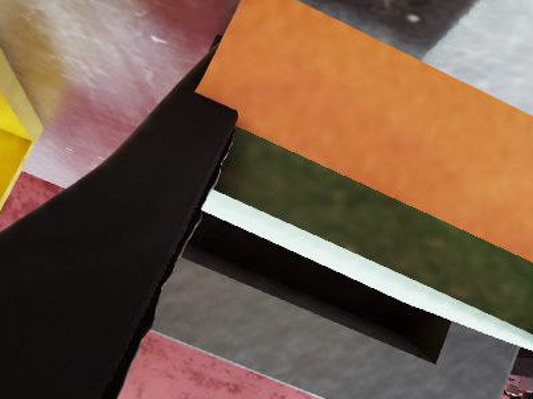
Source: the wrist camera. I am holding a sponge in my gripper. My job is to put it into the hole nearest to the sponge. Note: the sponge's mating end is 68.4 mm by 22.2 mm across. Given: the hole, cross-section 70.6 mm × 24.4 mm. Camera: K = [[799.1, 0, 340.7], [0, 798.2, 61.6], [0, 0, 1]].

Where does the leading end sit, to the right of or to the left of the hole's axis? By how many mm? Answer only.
8.3 mm left

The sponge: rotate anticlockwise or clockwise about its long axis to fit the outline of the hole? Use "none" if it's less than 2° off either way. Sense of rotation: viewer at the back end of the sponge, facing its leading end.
none

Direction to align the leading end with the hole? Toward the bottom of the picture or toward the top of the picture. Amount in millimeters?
16.1 mm down

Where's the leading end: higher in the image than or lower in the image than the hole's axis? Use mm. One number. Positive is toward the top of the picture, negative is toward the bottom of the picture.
16.1

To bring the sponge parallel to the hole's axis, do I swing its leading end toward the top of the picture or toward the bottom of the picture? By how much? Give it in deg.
4° up

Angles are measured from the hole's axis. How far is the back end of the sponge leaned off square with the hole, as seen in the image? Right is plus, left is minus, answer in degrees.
3°

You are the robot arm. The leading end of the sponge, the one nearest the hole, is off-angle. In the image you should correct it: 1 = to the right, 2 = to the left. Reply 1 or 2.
1

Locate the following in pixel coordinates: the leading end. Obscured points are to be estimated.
[301, 205]

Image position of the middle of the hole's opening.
[329, 267]

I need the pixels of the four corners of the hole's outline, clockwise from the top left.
[221, 167], [470, 274], [435, 364], [179, 259]

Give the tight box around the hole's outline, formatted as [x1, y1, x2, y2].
[179, 167, 470, 364]

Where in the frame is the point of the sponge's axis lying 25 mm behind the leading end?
[322, 205]

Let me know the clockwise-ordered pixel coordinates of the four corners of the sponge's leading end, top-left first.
[192, 105], [440, 219], [408, 303], [151, 190]

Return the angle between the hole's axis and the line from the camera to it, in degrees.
13

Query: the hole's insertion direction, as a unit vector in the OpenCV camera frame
[-0.18, 0.10, 0.98]

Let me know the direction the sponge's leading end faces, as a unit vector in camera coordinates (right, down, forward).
[-0.23, 0.17, 0.96]

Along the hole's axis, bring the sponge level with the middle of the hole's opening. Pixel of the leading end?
[297, 203]

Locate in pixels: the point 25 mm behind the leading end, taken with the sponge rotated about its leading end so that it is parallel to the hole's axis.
[317, 214]
